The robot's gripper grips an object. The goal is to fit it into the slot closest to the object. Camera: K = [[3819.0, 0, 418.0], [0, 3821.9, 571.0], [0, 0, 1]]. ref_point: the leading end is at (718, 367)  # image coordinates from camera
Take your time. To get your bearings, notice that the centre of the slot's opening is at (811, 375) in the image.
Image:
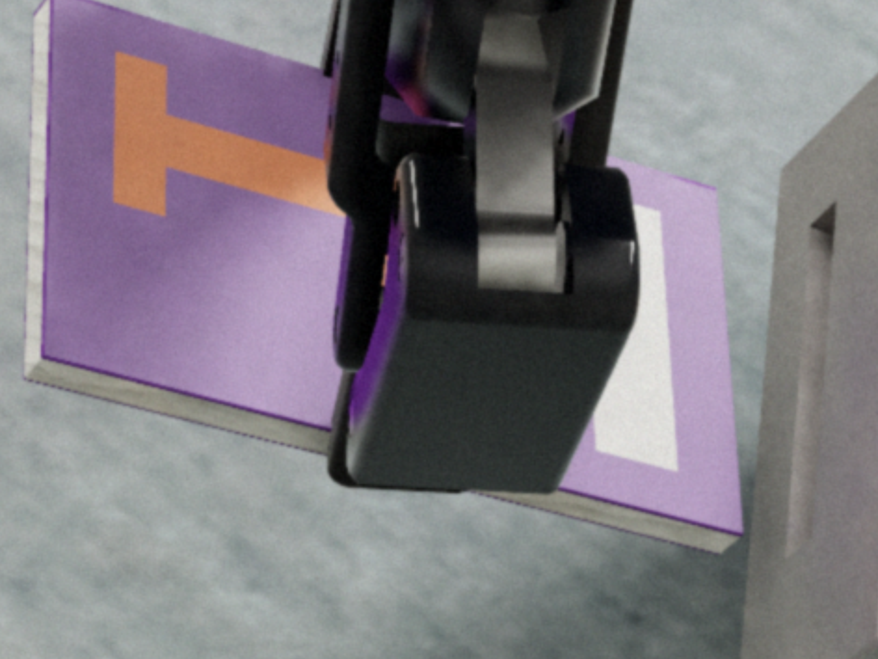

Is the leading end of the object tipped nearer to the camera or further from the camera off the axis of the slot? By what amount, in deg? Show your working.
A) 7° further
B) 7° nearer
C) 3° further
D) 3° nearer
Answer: If it were straight, the object would be seen about 68° from end-on
It's seen about 61° from end-on
Its tail end leans 68 - 61 = 7° nearer to the camera, so its leading end points further from the camera
So: A

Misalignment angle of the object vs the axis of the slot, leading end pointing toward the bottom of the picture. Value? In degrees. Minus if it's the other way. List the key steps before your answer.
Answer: Leading end at (718, 367)
50 mm back along its center line: (428, 287)
If it were straight, that would be at (425, 250)
The difference has a component of 32.5 px toward the bottom of the picture
At about 6.84 px/mm, that's 32.5 / 6.84 = 4.8 mm
Its tail end leans asin(4.8 / 50) = 6° that way, so its leading end points toward the top of the picture
So: -6

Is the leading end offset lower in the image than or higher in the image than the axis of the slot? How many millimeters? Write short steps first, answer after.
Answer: Leading end at (718, 367), slot at (811, 375)
Gap along the axis ≈ 13.5 mm
Pushed straight in, it lands at (794, 397)
Its miss has a component of 27.3 px toward the bottom of the picture
Scale that way ≈ 6.59 px/mm
Offset = 27.3 / 6.59 = 4.1 mm
So: 4.1 mm lower

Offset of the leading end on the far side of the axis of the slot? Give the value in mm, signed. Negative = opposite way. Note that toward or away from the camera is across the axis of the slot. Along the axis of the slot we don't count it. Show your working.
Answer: Leading end at (718, 367), slot at (811, 375)
Gap along the axis ≈ 13.5 mm
Pushed straight in, it lands at (794, 397)
Its miss has a component of 7.2 px further from the camera
Scale that way ≈ 2.59 px/mm
Offset = 7.2 / 2.59 = 2.8 mm
So: 2.8

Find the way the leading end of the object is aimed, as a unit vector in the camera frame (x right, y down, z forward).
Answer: [0.88, 0.21, 0.43]

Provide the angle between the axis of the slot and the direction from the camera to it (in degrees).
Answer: 67

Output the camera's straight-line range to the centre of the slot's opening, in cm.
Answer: 58.4 cm

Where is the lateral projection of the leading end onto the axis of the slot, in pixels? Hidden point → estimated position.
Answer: (735, 344)
